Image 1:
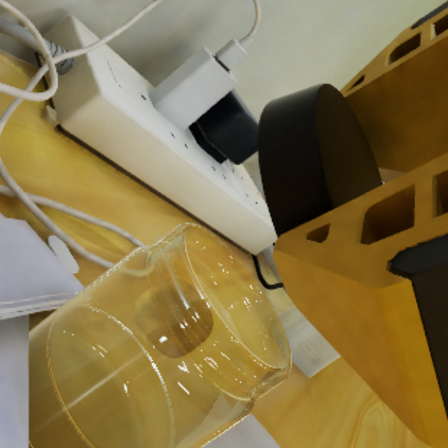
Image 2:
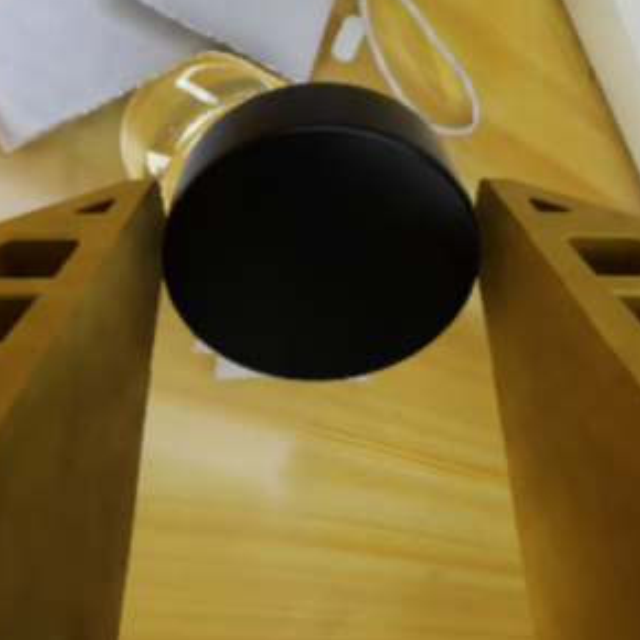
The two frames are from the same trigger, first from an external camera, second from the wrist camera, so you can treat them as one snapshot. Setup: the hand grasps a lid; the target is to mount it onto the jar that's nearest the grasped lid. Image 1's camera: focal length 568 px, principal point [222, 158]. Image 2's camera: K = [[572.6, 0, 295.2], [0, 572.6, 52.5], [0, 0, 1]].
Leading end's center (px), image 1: [304, 201]
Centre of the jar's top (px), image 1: [237, 294]
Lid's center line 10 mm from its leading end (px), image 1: [344, 190]
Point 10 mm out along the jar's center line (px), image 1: [269, 270]
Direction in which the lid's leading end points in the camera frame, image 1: [-0.85, 0.27, 0.45]
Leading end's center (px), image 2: [317, 210]
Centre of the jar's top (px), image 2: [265, 199]
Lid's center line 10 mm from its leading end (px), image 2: [320, 251]
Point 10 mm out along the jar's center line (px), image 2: [282, 218]
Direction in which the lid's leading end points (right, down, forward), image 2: [-0.02, -0.40, 0.92]
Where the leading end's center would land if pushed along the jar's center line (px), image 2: [262, 158]
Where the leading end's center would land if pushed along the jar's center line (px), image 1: [213, 269]
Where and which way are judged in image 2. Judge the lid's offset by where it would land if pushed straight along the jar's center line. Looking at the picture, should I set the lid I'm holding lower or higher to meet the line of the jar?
lower
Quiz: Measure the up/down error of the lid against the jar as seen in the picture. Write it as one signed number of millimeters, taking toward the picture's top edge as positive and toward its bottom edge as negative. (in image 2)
+9.5 mm
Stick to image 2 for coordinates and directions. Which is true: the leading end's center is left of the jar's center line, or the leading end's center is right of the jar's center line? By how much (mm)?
0.6 mm left
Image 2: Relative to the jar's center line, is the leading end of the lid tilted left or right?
Right
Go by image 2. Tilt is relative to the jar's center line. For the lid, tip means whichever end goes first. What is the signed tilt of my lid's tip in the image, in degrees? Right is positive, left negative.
21°
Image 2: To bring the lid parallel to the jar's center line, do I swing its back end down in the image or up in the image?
Up
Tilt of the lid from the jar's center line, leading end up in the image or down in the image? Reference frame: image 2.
Up
